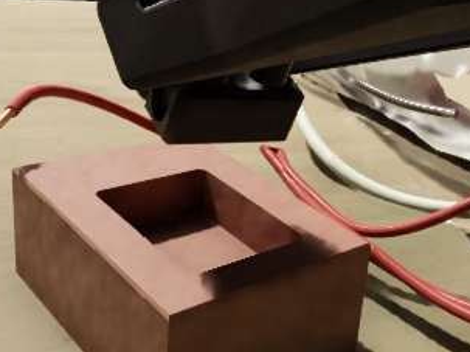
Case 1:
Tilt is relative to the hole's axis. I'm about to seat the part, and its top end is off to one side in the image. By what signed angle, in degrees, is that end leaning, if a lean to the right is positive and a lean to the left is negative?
13.1°

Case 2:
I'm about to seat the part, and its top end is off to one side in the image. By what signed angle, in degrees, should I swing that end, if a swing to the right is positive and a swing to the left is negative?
-13.1°

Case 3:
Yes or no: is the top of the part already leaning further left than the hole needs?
no

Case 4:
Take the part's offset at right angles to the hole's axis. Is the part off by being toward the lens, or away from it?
Toward the lens, 2.6 mm.

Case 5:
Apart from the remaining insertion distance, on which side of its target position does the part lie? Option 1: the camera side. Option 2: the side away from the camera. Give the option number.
1

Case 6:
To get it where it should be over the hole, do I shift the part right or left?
right

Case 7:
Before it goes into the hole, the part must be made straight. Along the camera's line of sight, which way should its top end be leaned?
Away from the camera

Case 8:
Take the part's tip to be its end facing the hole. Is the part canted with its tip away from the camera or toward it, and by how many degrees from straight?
Tip away from the camera, 14.2°

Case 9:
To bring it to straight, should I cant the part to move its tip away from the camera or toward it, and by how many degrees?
Tip toward the camera, 14.2°

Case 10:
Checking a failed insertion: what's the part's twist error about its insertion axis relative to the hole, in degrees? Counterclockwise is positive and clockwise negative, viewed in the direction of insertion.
-8.0°

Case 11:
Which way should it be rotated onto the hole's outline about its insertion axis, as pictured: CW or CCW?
CCW

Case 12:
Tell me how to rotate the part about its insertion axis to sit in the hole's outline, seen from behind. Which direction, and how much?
Counterclockwise, 8.0 degrees
